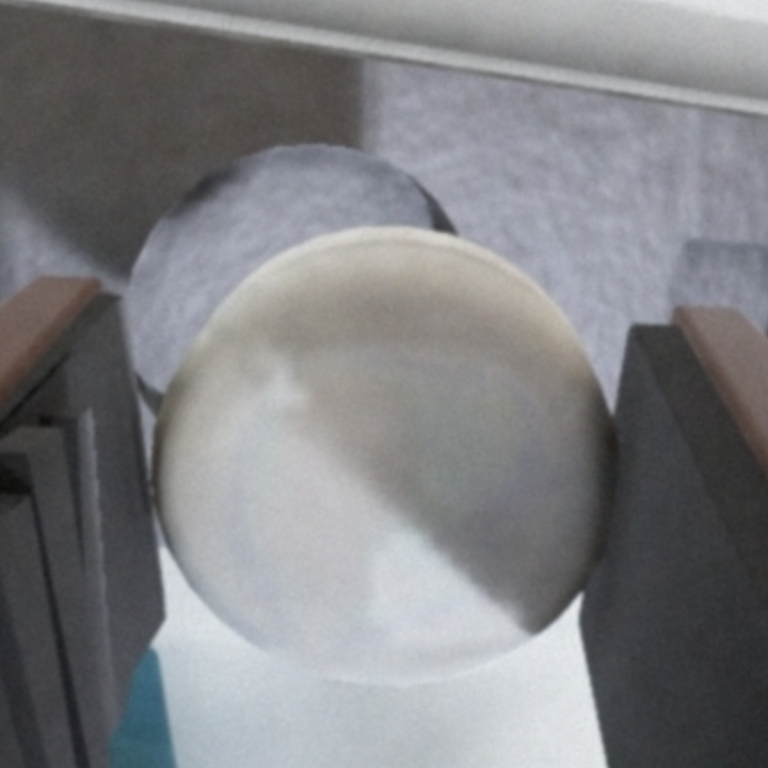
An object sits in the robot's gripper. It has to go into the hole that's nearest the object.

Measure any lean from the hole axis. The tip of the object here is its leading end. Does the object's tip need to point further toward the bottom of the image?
No
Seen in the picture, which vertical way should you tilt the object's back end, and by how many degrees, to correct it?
Down, 7.7°
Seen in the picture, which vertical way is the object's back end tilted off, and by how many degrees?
Up, 7.7°
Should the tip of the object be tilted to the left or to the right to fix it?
The tip should be tilted to the left.
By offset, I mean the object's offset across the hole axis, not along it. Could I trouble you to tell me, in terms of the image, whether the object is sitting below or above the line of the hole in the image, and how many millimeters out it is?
Above, 3.1 mm
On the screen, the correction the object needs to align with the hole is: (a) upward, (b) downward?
(b) downward
